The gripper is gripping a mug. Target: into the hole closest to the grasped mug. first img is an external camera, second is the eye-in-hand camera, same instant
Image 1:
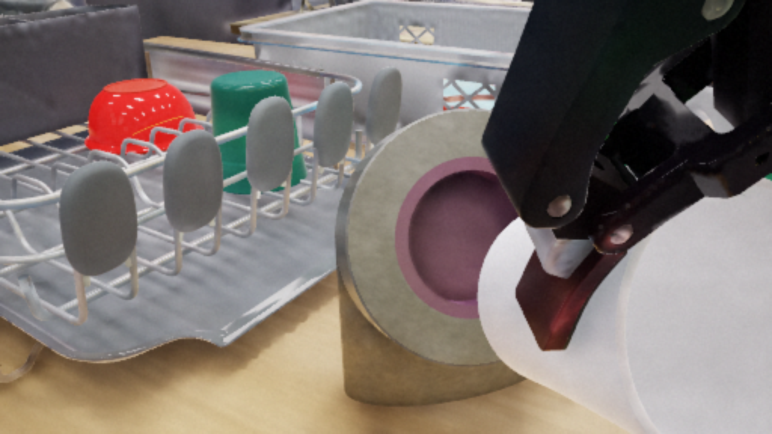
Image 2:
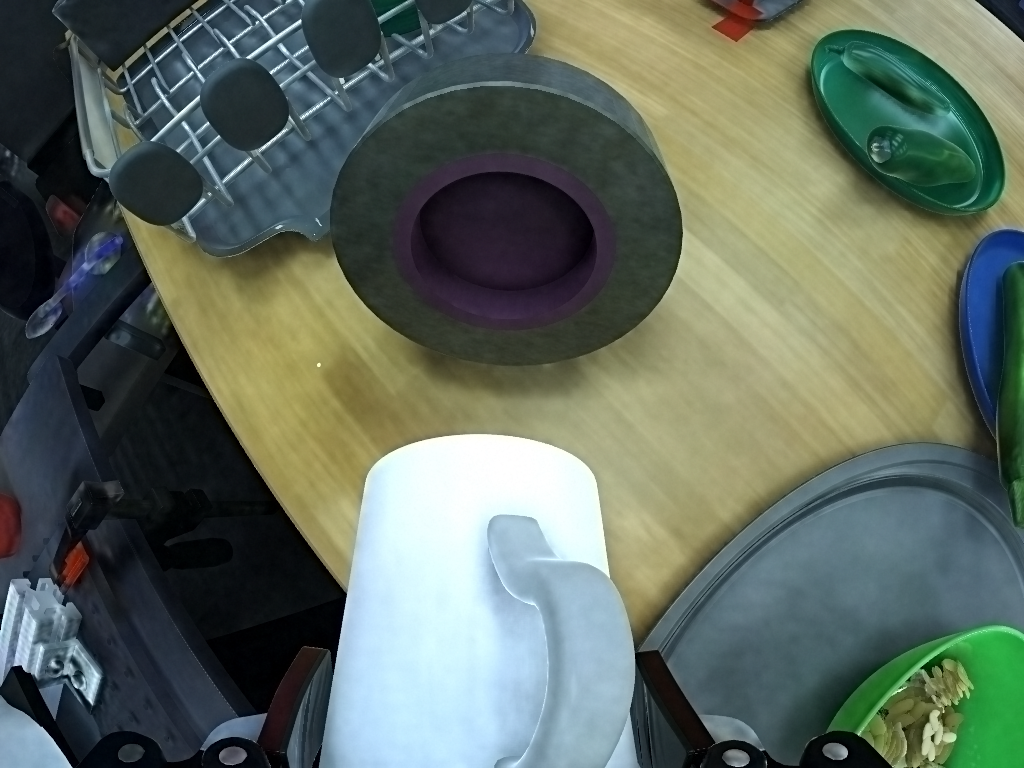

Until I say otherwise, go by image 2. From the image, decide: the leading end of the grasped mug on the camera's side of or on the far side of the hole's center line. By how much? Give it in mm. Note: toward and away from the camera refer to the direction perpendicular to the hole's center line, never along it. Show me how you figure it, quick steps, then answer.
Image 2: leading end at [480, 495], hole at [502, 253]
Image 1: leading end at [556, 293], hole at [473, 237]
Let g be the gap along the axis, d the offset away from image 2's camera, and s the offset to the right in image 2
s ≈ 1.5 mm
In image 2 it looks 64.9 mm out along the axis: 0.62 g + 0.79 d - 0.01 s = 64.9
In image 1 it looks 17.2 mm across the axis (down is positive): 1.0 d - 0.03 s = 17.2
Solving: g = 82.7 mm, d = 17.2 mm
Final answer: 17.2 mm to the far side
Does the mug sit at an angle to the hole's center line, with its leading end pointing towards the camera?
No
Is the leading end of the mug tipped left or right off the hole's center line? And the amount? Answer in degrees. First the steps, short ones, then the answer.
Leading end at [480, 495]
50 mm back along its center line: [480, 678]
If it were straight, that would be at [463, 677]
The difference has a component of 17.5 px right
At about 4.21 px/mm, that's 17.5 / 4.21 = 4.2 mm
Its tail end leans asin(4.2 / 50) = 5° that way, so its leading end points left
Final answer: 5° left
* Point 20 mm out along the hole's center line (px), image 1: [489, 239]
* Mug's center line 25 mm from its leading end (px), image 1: [598, 300]
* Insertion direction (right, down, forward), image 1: [-0.23, 0.00, 0.97]
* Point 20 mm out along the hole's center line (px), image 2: [498, 291]
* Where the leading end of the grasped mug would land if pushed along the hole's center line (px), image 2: [502, 289]
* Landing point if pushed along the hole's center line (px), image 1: [474, 273]
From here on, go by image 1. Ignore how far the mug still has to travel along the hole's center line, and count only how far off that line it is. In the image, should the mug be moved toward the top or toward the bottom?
Top
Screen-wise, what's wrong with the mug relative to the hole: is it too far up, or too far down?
It's too far down on the screen.
